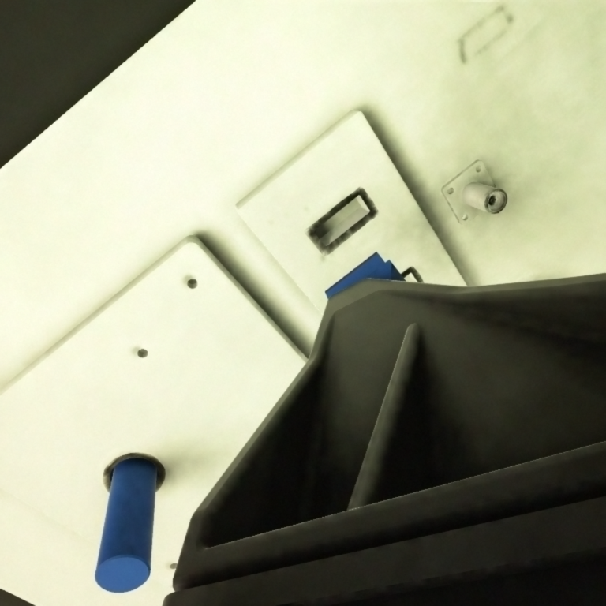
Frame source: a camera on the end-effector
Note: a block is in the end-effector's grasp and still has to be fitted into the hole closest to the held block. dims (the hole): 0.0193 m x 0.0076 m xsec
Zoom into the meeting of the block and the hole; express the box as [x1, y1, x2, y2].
[240, 190, 410, 360]
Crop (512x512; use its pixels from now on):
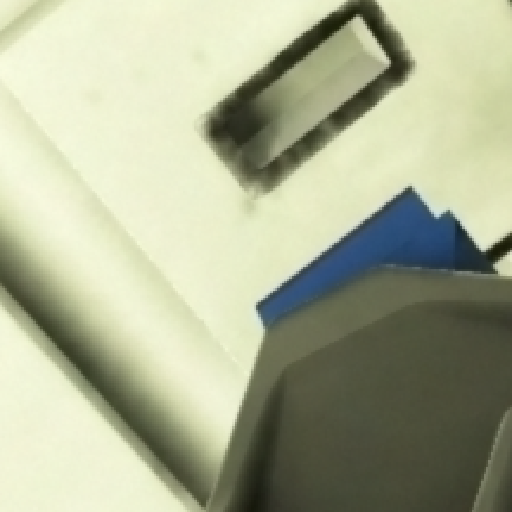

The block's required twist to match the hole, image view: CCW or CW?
CW

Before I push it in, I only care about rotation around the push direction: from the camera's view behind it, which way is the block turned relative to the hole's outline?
Counterclockwise

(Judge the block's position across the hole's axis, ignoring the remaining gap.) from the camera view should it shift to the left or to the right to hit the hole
to the right

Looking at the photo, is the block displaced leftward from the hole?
Yes

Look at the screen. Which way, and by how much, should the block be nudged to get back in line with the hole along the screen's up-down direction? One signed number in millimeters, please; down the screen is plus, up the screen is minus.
-9.3 mm

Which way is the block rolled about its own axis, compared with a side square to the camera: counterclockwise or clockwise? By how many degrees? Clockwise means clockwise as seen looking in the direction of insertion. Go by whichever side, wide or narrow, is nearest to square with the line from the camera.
9° counterclockwise

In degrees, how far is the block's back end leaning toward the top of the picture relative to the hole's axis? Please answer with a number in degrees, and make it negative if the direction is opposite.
-4

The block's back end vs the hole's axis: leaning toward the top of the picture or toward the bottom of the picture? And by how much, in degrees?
4° down

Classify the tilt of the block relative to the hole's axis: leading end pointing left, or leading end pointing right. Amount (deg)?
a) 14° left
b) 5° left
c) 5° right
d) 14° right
c

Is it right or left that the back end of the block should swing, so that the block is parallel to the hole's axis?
right
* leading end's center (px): [350, 269]
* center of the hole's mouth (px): [308, 95]
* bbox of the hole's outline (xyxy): [220, 12, 395, 175]
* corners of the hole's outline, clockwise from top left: [220, 124], [359, 12], [395, 66], [259, 175]
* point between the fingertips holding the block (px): [366, 339]
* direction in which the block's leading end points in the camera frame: [-0.14, -0.46, 0.88]
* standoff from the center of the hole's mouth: 29.7 mm
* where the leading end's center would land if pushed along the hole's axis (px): [264, 178]
